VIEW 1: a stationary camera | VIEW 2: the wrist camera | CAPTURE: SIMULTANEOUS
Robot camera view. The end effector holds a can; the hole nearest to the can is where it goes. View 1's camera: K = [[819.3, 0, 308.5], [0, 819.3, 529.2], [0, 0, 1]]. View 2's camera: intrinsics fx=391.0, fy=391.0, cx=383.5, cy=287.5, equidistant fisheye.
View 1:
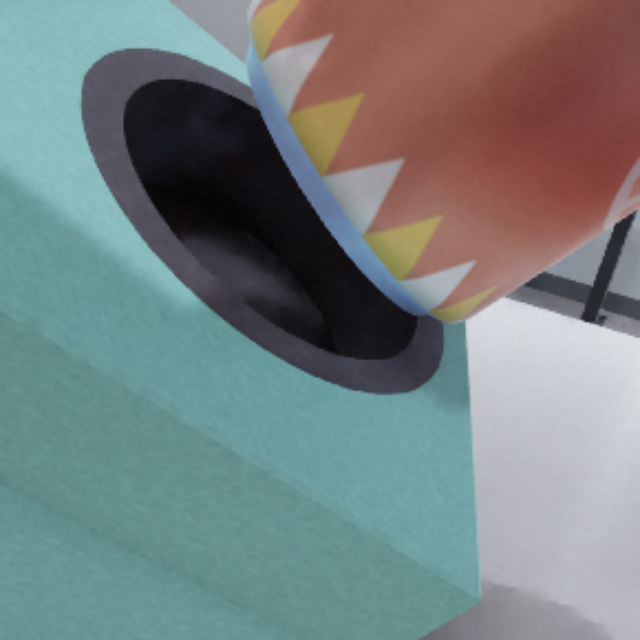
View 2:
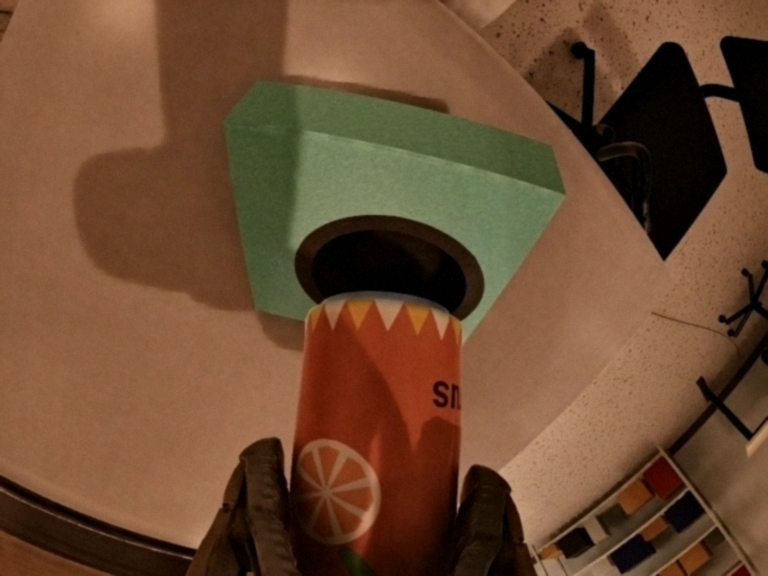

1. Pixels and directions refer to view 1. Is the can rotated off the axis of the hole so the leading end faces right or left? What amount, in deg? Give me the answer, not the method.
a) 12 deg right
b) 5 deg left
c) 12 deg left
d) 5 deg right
c

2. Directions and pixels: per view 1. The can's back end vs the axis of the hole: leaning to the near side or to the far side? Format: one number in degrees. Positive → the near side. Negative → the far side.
-10

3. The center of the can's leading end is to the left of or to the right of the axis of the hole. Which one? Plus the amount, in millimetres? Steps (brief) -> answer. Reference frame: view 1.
Leading end at (340, 189), hole at (286, 216)
Gap along the axis ≈ 10.5 mm
Pushed straight in, it lands at (307, 229)
Its miss has a component of 24.8 px right
Scale that way ≈ 5.29 px/mm
Offset = 24.8 / 5.29 = 4.7 mm
So: 4.7 mm right

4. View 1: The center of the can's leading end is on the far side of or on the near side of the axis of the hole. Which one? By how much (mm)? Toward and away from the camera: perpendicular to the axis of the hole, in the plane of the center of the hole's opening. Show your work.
View 1: leading end at (340, 189), hole at (286, 216)
View 2: leading end at (384, 311), hole at (387, 285)
Let g be the gap along the axis, d the offset away from view 1's camera, and s the offset to the right in view 1
s ≈ 4.7 mm
In view 1 it looks 10.4 mm out along the axis: 0.9 g + 0.43 d - 0.01 s = 10.4
In view 2 it looks 0.7 mm across the axis (right is positive): 0.96 d - 0.28 s = 0.7
Solving: g = 10.6 mm, d = 2.1 mm
So: 2.1 mm to the far side
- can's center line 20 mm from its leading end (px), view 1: (430, 118)
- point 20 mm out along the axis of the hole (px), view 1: (351, 134)
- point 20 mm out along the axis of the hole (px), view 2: (380, 324)
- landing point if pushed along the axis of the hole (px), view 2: (388, 292)
